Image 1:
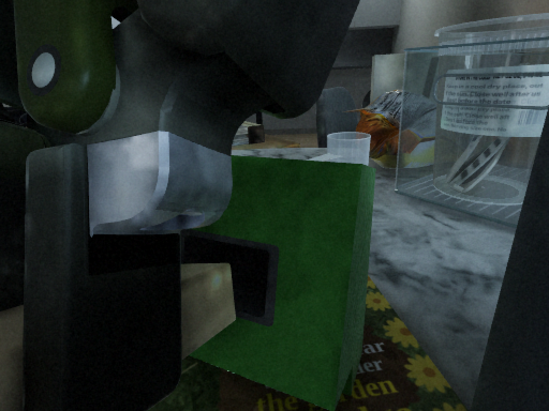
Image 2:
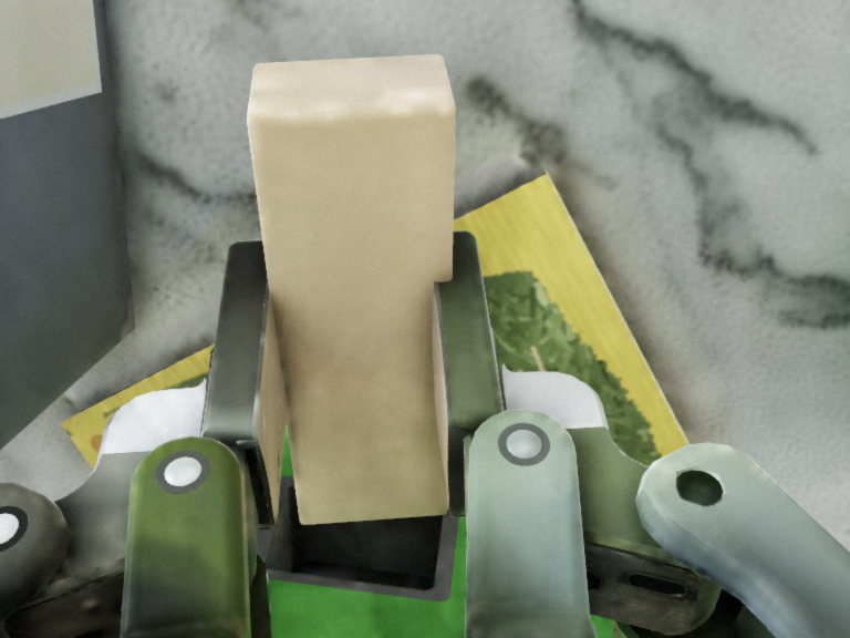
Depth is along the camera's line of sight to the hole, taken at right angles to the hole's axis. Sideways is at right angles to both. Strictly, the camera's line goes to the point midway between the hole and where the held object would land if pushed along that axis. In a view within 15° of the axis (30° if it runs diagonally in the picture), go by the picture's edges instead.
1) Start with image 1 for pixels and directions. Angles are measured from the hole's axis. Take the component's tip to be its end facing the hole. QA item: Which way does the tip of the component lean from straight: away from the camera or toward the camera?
The tip leans 4° away from the camera.

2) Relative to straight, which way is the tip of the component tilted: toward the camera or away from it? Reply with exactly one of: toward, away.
away

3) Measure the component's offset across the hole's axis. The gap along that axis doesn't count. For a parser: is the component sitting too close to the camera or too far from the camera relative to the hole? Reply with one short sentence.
It is too far from the camera.

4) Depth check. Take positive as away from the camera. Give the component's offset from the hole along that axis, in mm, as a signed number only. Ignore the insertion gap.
+3.3

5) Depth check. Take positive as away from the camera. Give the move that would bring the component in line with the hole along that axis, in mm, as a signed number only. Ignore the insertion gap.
-3.3

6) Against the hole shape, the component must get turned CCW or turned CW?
CW

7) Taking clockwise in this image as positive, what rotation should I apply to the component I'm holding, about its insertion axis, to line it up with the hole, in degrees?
+12°

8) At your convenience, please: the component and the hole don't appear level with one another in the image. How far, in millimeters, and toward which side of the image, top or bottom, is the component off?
Toward the bottom, 1.0 mm

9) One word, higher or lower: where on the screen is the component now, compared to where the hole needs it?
lower

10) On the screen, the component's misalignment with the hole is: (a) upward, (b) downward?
(b) downward
